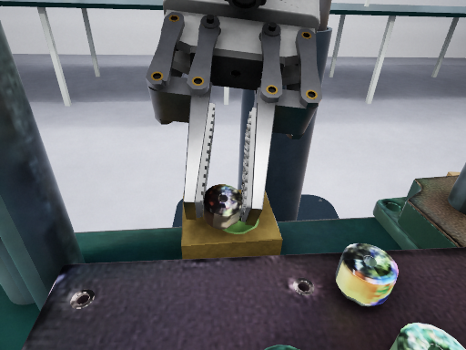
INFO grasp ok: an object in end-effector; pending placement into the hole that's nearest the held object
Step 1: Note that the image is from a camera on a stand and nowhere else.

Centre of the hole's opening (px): (237, 218)
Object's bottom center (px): (220, 218)
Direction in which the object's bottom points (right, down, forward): [-0.10, 0.66, 0.74]
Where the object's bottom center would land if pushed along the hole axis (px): (220, 223)
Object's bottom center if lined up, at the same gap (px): (237, 212)
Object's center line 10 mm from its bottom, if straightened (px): (220, 202)
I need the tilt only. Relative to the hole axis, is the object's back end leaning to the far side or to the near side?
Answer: Near side
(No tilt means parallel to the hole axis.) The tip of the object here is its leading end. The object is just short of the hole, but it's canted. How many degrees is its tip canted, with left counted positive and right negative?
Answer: +4°
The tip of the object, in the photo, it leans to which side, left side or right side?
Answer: left
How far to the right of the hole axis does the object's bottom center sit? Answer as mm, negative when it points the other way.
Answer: -8
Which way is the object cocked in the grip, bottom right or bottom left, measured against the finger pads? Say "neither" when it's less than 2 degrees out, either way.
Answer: neither
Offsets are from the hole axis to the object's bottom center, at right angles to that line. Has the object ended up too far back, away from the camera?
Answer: No
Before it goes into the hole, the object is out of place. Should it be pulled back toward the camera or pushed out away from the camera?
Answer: Pushed out
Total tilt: 16 degrees
